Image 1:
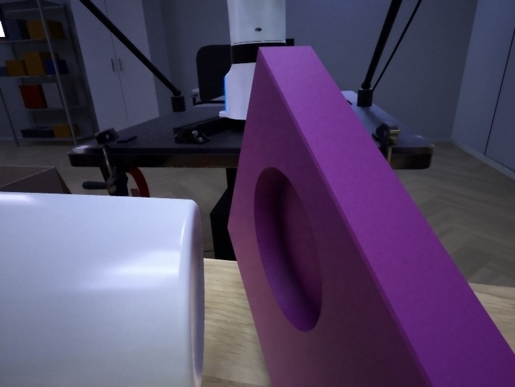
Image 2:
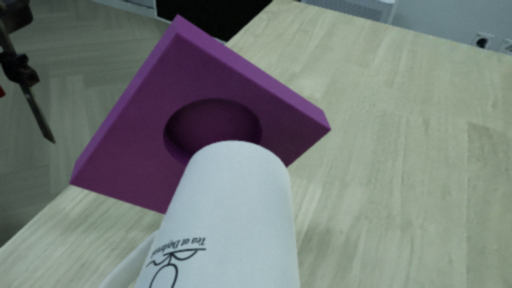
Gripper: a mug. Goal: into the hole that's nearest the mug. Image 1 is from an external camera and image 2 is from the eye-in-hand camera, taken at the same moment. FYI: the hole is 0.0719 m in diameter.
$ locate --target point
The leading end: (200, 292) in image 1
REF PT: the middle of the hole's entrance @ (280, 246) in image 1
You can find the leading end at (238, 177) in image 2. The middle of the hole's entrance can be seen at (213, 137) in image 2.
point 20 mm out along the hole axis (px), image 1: (237, 256)
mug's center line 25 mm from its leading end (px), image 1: (130, 296)
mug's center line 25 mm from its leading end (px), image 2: (233, 207)
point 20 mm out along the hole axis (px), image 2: (215, 157)
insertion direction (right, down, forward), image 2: [-0.14, -0.69, 0.71]
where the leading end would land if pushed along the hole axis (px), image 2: (233, 138)
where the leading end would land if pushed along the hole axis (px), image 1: (294, 268)
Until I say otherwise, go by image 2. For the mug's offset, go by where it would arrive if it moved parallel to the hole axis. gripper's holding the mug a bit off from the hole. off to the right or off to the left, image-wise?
to the right
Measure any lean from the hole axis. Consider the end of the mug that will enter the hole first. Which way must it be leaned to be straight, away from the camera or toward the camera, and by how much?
Toward the camera, 4.3°
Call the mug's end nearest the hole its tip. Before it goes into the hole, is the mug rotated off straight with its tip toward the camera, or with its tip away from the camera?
It's rotated with its tip away from the camera.
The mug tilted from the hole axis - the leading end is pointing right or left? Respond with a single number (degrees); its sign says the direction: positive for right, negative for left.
+13.2
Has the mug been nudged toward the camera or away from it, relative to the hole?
Away from it
